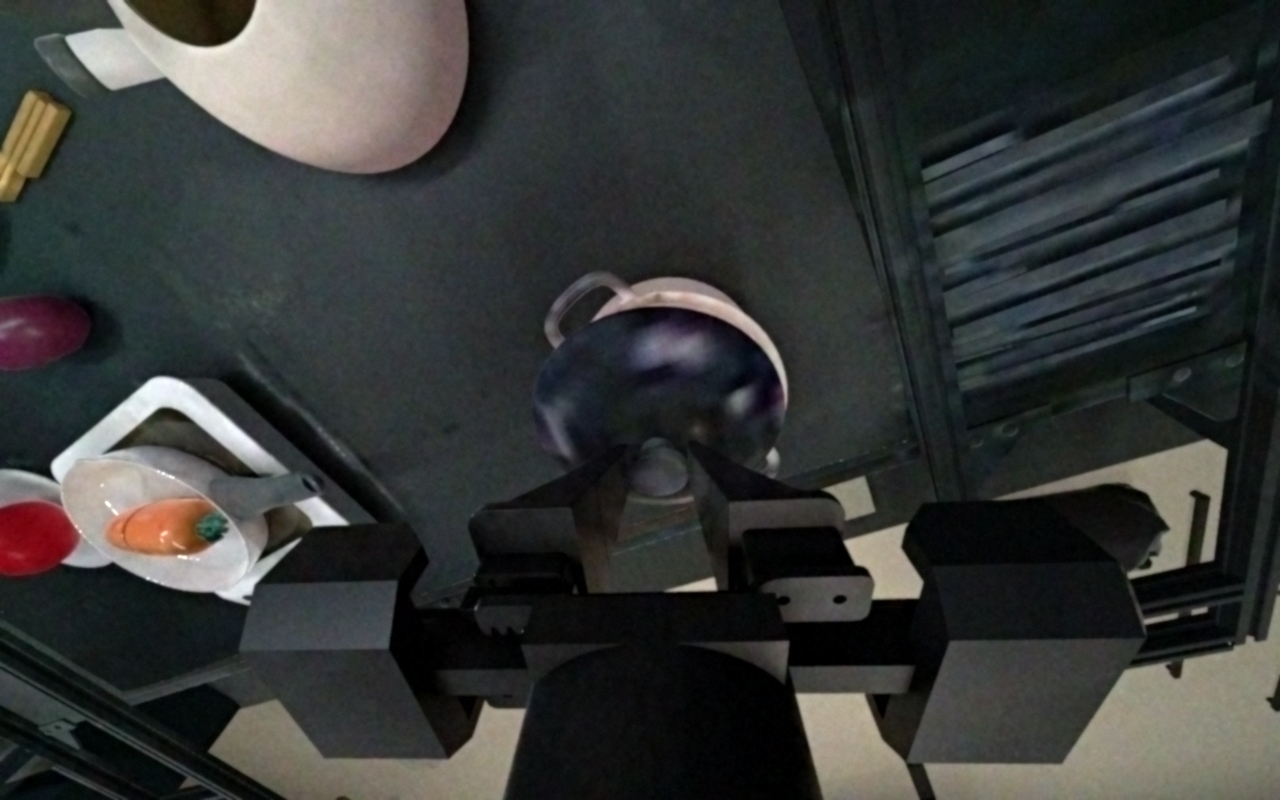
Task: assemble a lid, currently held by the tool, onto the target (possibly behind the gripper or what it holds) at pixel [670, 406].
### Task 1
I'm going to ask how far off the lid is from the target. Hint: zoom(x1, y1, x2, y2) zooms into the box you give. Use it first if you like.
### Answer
zoom(540, 280, 950, 690)
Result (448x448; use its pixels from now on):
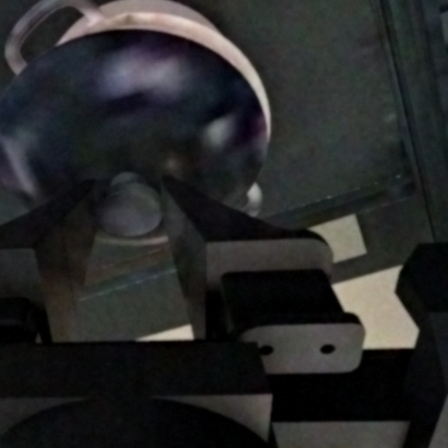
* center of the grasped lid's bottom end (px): x=128, y=153
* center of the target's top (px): x=142, y=138
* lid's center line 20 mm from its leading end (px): x=129, y=186
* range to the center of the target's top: 20.8 cm
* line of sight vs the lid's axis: 40°
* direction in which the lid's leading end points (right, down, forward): [0.02, -0.61, 0.80]
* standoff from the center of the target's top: 11.8 mm
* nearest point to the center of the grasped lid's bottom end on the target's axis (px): x=142, y=151
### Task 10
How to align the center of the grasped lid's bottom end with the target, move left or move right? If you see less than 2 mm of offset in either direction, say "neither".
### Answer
right
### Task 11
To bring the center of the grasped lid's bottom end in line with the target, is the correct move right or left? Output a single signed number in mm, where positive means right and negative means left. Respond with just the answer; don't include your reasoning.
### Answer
5.8
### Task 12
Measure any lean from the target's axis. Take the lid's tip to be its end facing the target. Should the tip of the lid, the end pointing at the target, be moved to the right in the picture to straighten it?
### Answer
Yes
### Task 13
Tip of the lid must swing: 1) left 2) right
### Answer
2
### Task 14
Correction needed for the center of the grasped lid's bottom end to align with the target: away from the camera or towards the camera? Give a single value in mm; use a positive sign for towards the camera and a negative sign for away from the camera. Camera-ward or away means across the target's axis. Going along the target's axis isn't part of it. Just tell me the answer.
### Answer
0.8
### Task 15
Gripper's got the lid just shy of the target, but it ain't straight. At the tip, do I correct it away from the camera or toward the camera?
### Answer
Away
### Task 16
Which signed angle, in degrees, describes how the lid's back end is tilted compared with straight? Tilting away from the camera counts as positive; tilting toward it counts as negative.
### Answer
+10°
